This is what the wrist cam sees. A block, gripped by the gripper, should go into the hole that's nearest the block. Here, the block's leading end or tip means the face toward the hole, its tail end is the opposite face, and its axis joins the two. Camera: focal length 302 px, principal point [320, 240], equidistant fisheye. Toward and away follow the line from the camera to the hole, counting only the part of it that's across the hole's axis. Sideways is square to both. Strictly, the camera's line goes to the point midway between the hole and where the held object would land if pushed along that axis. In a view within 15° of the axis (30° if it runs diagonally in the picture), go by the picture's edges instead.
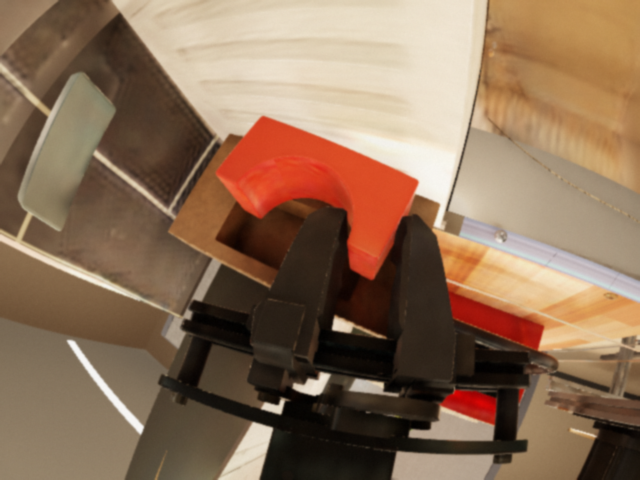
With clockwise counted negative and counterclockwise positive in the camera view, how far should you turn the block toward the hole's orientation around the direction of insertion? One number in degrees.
+6°
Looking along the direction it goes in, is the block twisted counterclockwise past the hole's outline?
No.
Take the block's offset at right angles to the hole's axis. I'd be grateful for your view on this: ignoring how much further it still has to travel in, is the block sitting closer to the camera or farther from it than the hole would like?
farther
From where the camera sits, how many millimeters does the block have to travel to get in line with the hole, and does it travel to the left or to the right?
14 mm, to the left
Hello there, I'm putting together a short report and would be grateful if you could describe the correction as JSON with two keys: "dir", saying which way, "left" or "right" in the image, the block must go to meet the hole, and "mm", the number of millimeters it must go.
{"dir": "left", "mm": 14}
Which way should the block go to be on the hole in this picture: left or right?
left
